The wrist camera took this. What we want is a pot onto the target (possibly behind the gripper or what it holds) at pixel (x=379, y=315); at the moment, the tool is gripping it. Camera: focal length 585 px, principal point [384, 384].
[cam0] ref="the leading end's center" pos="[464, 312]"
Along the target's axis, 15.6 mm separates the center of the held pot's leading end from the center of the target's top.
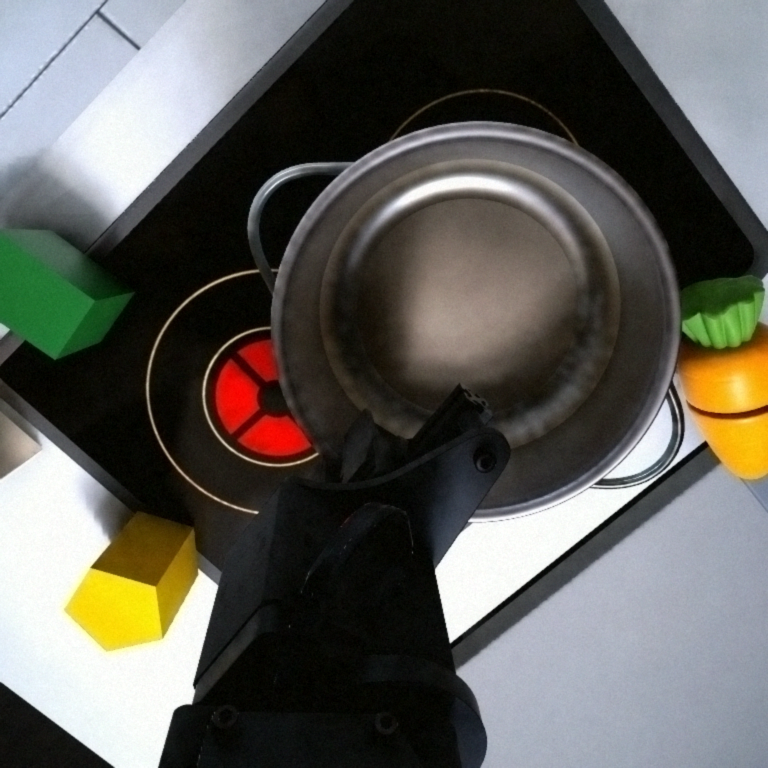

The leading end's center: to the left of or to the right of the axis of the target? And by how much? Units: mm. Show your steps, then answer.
Leading end at [464, 312], target at [379, 315]
Gap along the axis ≈ 15.6 mm
Pushed straight on, it lands at [458, 308]
Its miss has a component of 78.9 px to the right
Scale that way ≈ 2.43 px/mm
Offset = 78.9 / 2.43 = 32.5 mm
Answer: Right, 32.5 mm

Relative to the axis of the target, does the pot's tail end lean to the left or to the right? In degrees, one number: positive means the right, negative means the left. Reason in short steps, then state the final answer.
Leading end at [464, 312]
50 mm back along its center line: [467, 339]
If it were straight, that would be at [493, 333]
The difference has a component of 25.6 px to the left
At about 3.28 px/mm, that's 25.6 / 3.28 = 7.8 mm
Its tail end leans asin(7.8 / 50) = 9° that way, so its leading end points to the right
Answer: -9

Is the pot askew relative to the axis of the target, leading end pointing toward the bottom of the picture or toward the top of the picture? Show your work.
Leading end at [464, 312]
50 mm back along its center line: [467, 339]
If it were straight, that would be at [493, 333]
The difference has a component of 6.2 px toward the bottom of the picture
At about 3.27 px/mm, that's 6.2 / 3.27 = 1.9 mm
Its tail end leans asin(1.9 / 50) = 2° that way, so its leading end points toward the top of the picture
Answer: Up

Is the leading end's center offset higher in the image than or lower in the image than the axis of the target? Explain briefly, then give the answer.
Leading end at [464, 312], target at [379, 315]
Gap along the axis ≈ 15.6 mm
Pushed straight on, it lands at [458, 308]
Its miss has a component of 7.5 px toward the top of the picture
Scale that way ≈ 2.44 px/mm
Offset = 7.5 / 2.44 = 3.1 mm
Answer: Higher

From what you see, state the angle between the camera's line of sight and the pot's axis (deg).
9°

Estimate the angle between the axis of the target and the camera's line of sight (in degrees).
8°

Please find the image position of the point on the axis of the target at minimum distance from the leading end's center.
[380, 321]
